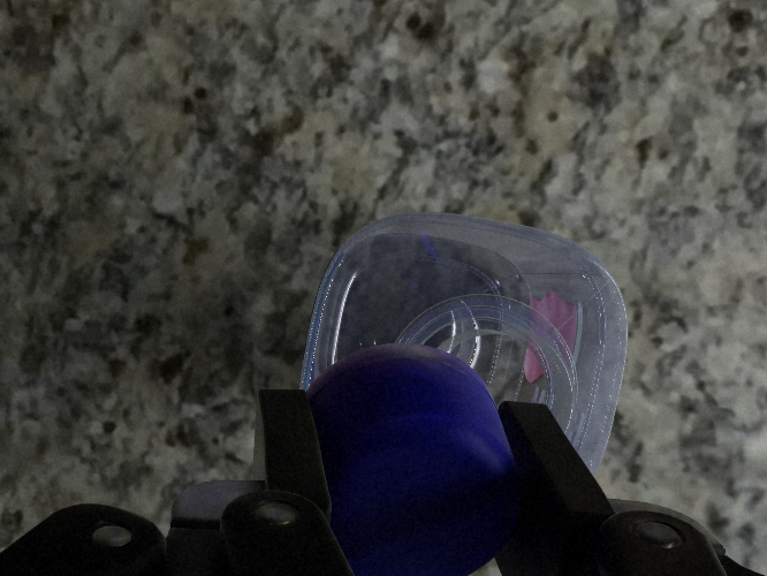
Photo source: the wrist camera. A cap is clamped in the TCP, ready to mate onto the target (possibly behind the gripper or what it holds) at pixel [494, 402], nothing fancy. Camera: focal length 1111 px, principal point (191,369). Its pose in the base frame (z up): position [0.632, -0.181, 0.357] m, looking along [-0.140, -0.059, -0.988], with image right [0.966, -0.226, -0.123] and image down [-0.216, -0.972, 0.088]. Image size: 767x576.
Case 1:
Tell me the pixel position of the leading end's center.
(394,430)
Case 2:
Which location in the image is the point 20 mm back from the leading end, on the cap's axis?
(412,509)
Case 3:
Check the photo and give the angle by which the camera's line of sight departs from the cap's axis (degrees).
34 degrees
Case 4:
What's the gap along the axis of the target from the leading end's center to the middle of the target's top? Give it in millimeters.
Can't tell exactly when looking along the axis: roughly 0 to 17 mm. A look from the side would help.
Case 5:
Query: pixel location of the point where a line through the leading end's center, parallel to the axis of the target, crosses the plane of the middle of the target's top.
(390,422)
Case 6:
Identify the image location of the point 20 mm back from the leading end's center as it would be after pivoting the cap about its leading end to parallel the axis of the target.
(402,452)
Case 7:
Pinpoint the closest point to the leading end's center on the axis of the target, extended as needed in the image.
(503,409)
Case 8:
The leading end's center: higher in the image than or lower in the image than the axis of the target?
Lower
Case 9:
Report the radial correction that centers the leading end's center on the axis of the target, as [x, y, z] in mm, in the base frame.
[16.5, -0.2, 0.0]
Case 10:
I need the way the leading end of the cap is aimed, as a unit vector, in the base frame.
[0.02, 0.42, -0.91]
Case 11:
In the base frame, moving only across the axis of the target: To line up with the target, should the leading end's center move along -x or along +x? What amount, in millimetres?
+x, 16.5 mm
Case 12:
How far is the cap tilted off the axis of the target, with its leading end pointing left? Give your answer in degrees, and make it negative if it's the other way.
+5
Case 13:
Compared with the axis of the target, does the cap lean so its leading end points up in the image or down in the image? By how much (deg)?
Up, 24 degrees
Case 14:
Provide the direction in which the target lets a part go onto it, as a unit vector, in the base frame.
[0.00, 0.00, -1.00]
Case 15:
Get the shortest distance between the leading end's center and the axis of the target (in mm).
16.5 mm
